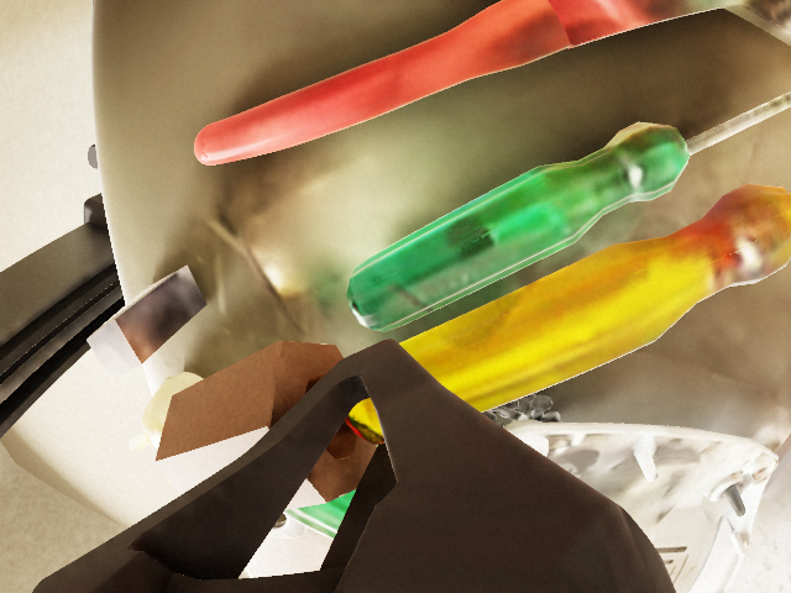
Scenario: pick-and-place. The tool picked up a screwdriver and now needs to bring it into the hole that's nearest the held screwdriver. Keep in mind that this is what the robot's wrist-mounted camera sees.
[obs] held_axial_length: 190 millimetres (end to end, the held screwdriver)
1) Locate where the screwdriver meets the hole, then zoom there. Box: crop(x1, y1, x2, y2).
crop(170, 183, 580, 593)
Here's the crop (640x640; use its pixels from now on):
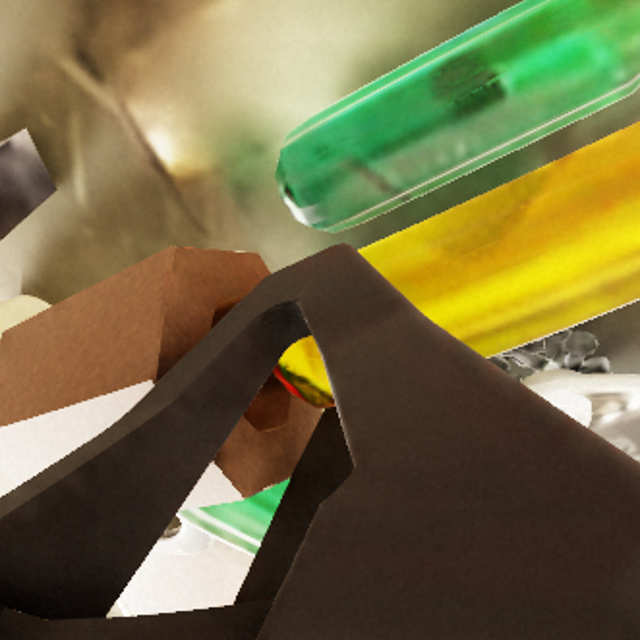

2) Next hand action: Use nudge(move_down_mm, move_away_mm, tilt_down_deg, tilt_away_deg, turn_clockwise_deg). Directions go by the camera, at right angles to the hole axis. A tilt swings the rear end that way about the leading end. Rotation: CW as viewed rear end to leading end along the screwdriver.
nudge(-0.5, -6.1, 0, 1, 0)

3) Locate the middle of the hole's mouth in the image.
[252, 362]

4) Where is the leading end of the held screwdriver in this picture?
[285, 354]

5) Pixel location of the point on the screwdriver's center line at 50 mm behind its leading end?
[596, 234]

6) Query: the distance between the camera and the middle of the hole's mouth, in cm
9.7 cm

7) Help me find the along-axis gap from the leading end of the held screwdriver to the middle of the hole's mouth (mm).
2.1 mm

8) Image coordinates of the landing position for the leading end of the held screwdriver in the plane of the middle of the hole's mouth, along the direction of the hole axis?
[274, 358]

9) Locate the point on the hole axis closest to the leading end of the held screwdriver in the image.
[263, 358]

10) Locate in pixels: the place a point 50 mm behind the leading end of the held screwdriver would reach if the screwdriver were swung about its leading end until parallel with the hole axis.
[596, 233]
